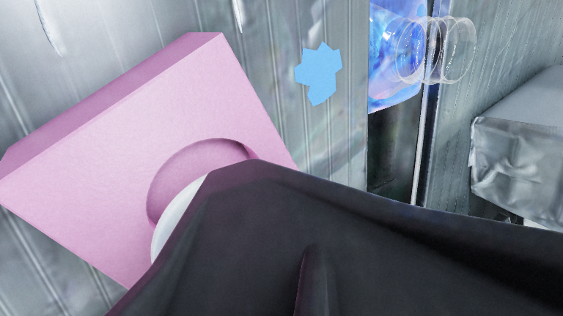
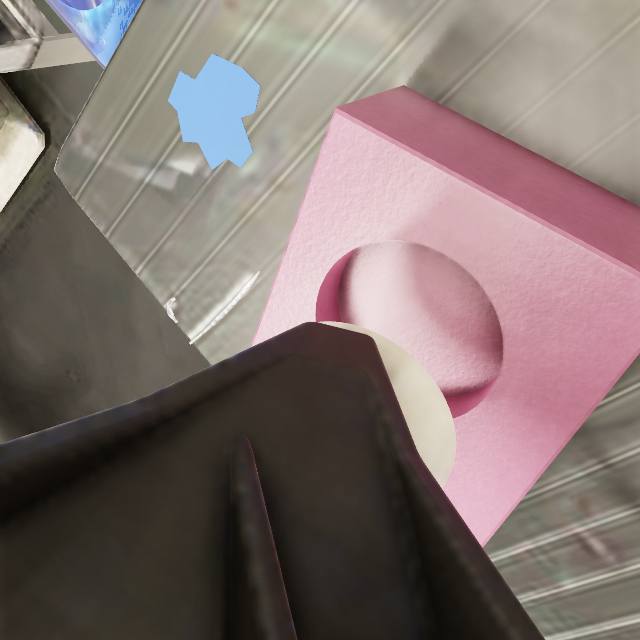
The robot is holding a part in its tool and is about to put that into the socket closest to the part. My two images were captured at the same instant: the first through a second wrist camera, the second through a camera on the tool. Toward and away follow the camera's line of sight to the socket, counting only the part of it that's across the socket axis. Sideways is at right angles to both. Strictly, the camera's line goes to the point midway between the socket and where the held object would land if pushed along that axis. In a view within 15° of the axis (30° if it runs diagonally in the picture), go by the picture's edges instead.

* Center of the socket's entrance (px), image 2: (403, 335)
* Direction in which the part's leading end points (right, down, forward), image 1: [-0.51, -0.33, 0.79]
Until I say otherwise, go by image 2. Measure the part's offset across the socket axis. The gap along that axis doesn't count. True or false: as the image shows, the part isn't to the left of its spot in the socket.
True
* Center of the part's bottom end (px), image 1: (231, 235)
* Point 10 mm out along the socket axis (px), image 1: (223, 211)
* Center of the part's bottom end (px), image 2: (350, 420)
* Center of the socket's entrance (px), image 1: (212, 197)
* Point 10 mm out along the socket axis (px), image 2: (384, 356)
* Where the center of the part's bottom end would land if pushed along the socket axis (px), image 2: (404, 356)
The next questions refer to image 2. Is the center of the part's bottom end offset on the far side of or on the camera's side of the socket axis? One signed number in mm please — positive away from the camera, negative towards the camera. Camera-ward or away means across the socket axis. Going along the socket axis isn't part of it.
3.9
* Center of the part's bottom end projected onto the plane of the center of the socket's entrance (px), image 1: (200, 193)
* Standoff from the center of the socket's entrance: 26.8 mm
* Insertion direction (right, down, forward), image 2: [0.47, -0.40, 0.79]
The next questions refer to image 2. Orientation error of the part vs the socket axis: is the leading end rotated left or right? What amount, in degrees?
Left, 1°
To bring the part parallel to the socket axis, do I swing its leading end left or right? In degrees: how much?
Right, 1°
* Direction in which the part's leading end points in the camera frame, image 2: [0.46, -0.41, 0.79]
